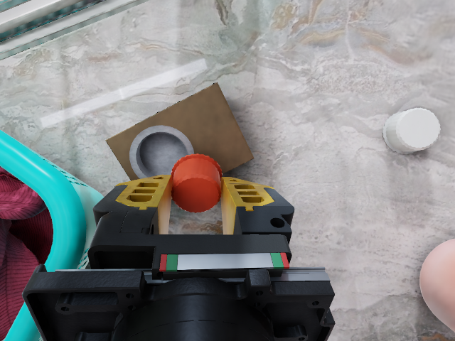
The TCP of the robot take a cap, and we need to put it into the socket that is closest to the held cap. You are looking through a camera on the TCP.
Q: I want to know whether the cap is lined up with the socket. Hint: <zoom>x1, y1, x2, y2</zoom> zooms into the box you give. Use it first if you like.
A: <zoom>80, 50, 270, 240</zoom>
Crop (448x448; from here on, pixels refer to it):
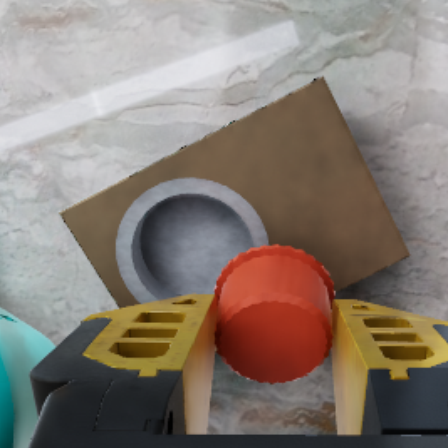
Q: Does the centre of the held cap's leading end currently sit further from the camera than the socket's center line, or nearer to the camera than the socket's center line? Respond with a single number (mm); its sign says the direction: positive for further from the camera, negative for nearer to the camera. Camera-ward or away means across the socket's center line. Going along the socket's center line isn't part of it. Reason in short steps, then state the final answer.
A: Leading end at (275, 295), socket at (193, 253)
Gap along the axis ≈ 17.3 mm
Pushed straight in, it lands at (275, 278)
Its miss has a component of 2.4 px further from the camera
Scale that way ≈ 3.26 px/mm
Offset = 2.4 / 3.26 = 0.7 mm
=> 0.7
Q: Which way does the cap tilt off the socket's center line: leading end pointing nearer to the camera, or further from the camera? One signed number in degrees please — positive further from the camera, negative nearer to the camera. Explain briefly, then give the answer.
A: Leading end at (275, 295)
20 mm back along its center line: (274, 341)
If it were straight, that would be at (273, 318)
The difference has a component of 23.0 px further from the camera
At about 3.77 px/mm, that's 23.0 / 3.77 = 6.1 mm
Its rear end leans asin(6.1 / 20) = 18° that way, so its leading end points nearer to the camera
=> -18
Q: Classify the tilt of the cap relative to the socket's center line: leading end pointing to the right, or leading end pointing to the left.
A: left
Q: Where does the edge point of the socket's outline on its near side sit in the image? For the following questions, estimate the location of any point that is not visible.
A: (208, 195)
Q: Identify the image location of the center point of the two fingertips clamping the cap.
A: (275, 305)
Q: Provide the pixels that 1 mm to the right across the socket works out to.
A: 3.5
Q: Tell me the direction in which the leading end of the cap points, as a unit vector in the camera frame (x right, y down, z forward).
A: [-0.07, -0.57, 0.82]
